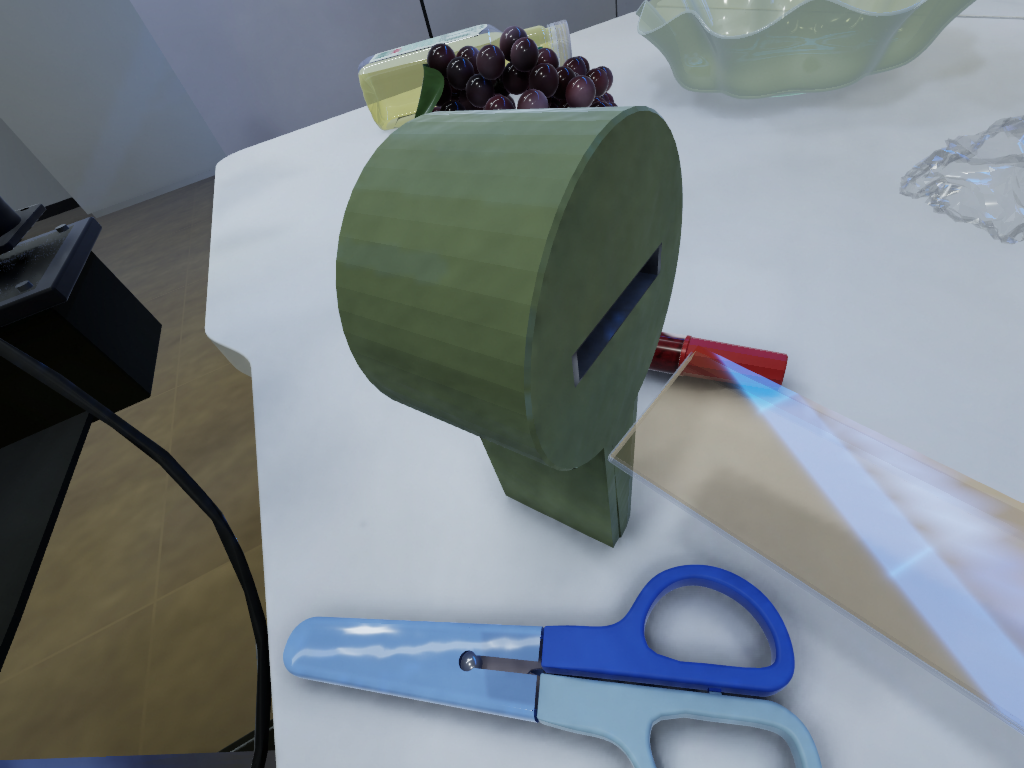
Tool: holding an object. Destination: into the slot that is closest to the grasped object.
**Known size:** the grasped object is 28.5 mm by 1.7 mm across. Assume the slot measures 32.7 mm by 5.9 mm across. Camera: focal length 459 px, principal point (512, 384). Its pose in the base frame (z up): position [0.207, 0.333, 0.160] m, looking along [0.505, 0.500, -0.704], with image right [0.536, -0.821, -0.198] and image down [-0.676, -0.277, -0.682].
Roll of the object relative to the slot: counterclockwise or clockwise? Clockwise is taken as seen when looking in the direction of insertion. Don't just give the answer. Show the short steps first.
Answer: Across its leading end, its midline runs from (607, 457) to (695, 347)
Matched to the slot, that would run from (608, 454) to (693, 351)
So it's rolled about 4° counterclockwise
Final answer: Counterclockwise

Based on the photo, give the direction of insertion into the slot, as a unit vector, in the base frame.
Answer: [0.00, 1.00, 0.00]

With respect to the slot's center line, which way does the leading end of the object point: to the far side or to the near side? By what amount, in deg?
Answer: 2° to the near side

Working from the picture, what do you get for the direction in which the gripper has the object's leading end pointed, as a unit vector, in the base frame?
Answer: [0.14, 0.97, 0.19]

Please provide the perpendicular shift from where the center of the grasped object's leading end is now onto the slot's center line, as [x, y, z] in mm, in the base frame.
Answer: [8.6, 0.0, 10.3]

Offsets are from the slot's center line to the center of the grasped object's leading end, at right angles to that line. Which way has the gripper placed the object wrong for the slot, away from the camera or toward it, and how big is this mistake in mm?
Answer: Away from the camera, 1.3 mm.

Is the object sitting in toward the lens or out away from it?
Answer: out

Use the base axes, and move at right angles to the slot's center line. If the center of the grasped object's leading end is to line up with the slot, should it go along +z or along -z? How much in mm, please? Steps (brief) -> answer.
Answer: Move toward the bottom of the picture ≈ -13.4 mm, along [-0.71, 0.00, -0.70]
Move to the far side ≈ -1.3 mm, along [0.70, 0.00, -0.71]
z: -13.4 × -0.7 + -1.3 × -0.71 = 10.3 mm
Final answer: 10.3 mm +z

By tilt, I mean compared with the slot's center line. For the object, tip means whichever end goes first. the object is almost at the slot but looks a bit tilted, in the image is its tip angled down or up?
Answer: its tip is angled up.

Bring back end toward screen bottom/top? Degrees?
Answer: Toward screen top, 13°
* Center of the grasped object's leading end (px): (655, 398)
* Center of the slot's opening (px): (622, 308)
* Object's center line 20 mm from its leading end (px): (774, 465)
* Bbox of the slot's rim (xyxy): [576, 247, 658, 380]
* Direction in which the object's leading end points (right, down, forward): [-0.76, -0.49, 0.43]
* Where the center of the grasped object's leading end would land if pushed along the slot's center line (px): (604, 383)
